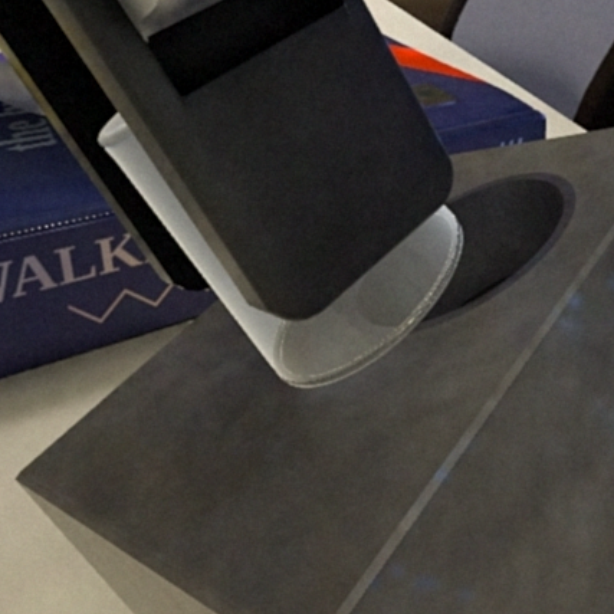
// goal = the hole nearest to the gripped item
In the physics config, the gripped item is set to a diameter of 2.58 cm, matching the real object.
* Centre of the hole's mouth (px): [458, 245]
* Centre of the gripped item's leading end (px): [368, 290]
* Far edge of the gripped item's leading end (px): [348, 248]
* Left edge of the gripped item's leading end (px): [276, 365]
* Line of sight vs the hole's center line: 66.2°
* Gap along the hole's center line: 3.3 mm
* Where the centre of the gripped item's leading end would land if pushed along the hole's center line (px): [382, 313]

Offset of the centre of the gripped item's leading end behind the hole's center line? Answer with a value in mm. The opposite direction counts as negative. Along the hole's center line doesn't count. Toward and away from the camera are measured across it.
-4.5

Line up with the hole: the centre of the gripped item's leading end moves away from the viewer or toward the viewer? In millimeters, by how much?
Away, 4.5 mm

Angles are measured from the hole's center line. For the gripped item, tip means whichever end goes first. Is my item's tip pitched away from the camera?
Yes.

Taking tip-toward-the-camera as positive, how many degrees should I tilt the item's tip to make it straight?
4.5 degrees

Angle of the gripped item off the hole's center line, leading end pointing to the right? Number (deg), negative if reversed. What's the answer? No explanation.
7.6

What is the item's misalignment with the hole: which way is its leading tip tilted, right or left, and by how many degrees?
Right, 7.6 degrees
